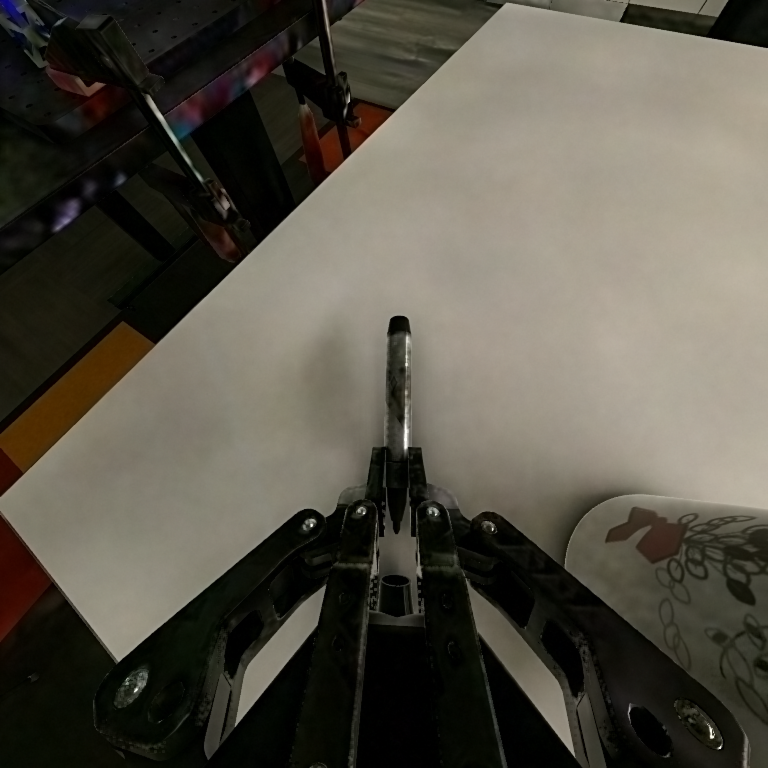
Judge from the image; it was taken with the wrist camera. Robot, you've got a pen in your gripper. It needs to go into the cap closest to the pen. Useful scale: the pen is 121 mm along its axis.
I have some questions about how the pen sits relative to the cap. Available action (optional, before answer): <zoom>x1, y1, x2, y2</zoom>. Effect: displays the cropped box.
<zoom>300, 450, 480, 630</zoom>
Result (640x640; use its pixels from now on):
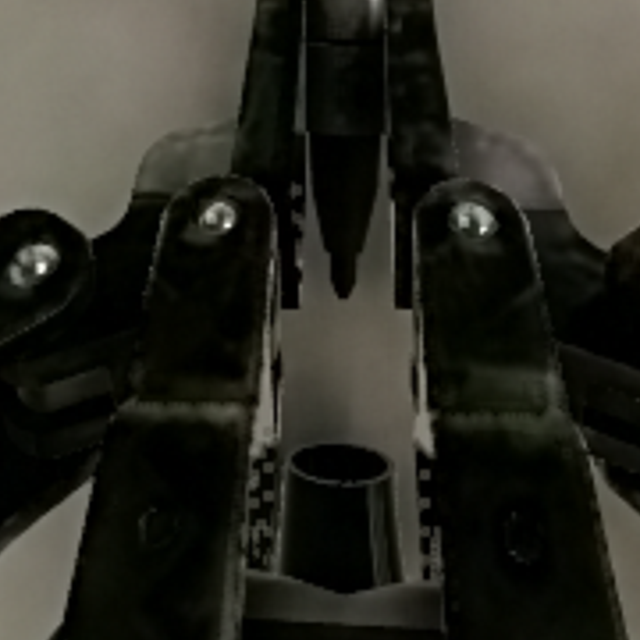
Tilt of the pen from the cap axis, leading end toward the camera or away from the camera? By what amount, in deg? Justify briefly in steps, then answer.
If it were straight, the pen would be seen about 79° from end-on
It's seen about 72° from end-on
Its rear end leans 79 - 72 = 7° toward the camera, so its leading end points away from the camera
So: away, 7°
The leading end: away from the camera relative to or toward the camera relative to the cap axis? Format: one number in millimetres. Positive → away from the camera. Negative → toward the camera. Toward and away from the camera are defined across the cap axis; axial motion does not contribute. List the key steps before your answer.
Leading end at (343, 300), cap at (339, 462)
Gap along the axis ≈ 21.1 mm
Pushed straight in, it lands at (339, 475)
Its miss has a component of 12.7 px toward the camera
Scale that way ≈ 2.82 px/mm
Offset = 12.7 / 2.82 = 4.5 mm
So: -4.5
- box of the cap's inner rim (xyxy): [291, 444, 387, 482]
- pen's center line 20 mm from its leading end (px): (345, 153)
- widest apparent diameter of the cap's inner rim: 96 px
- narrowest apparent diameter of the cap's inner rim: 37 px
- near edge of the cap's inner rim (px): (339, 482)
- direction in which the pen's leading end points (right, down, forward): [-0.03, 0.98, -0.22]
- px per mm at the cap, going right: 7.1
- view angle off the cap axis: 72°
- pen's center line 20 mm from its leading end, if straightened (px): (346, 150)
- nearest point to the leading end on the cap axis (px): (343, 293)
